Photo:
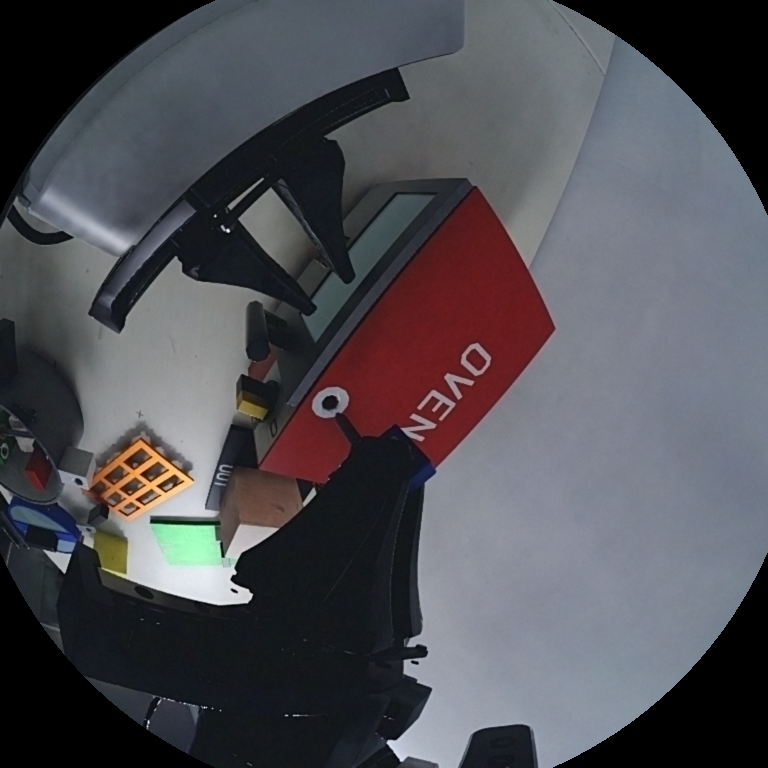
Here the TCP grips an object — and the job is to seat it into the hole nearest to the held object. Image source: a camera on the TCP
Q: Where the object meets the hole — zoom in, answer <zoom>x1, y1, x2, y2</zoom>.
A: <zoom>290, 370, 390, 470</zoom>
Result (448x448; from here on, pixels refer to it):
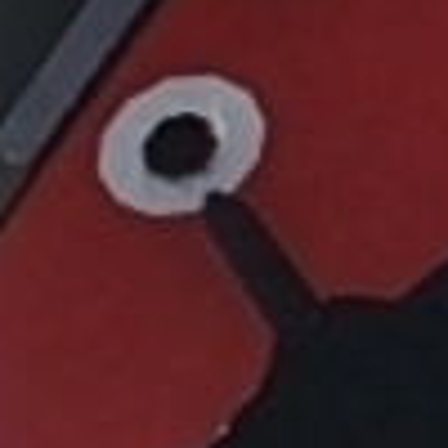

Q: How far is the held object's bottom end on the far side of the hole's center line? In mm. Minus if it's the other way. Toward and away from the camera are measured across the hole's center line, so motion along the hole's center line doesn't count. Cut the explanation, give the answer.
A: -1

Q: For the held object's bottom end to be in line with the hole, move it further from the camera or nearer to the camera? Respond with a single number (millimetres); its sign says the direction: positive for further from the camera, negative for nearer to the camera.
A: 1

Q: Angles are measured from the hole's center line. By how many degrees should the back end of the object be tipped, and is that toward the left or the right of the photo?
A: 6°, toward the left.

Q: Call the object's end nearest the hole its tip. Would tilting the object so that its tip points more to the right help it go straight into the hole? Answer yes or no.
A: yes

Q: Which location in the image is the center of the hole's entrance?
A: (182, 147)

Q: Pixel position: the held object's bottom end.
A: (211, 196)

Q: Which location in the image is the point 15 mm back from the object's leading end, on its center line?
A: (266, 276)

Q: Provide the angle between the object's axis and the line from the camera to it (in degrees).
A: 42°

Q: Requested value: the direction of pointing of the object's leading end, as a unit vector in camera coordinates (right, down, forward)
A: [-0.50, -0.47, 0.73]

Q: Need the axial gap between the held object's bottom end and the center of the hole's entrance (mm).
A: 10 mm

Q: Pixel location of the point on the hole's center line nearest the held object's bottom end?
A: (207, 202)

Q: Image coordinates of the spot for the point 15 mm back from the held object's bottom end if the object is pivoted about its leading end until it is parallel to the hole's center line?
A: (254, 286)
